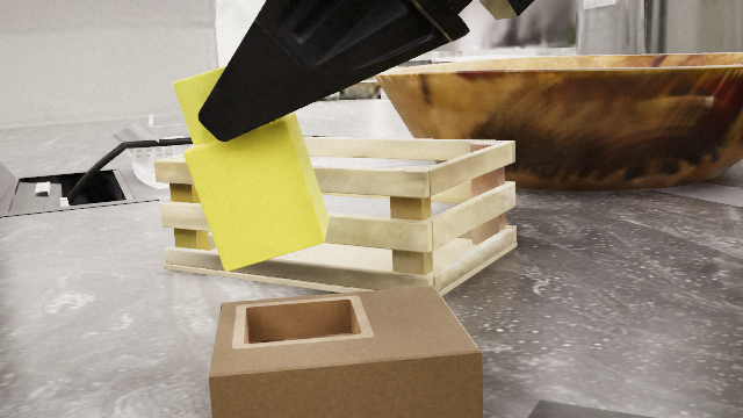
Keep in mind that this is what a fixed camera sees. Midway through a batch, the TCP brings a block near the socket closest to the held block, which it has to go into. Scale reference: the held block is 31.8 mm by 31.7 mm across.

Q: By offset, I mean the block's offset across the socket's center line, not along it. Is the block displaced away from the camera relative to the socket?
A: No
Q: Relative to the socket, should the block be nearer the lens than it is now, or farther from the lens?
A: Farther
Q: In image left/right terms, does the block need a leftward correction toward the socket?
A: No
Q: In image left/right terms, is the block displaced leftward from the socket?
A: Yes
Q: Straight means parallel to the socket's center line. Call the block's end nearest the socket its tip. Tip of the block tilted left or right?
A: Right
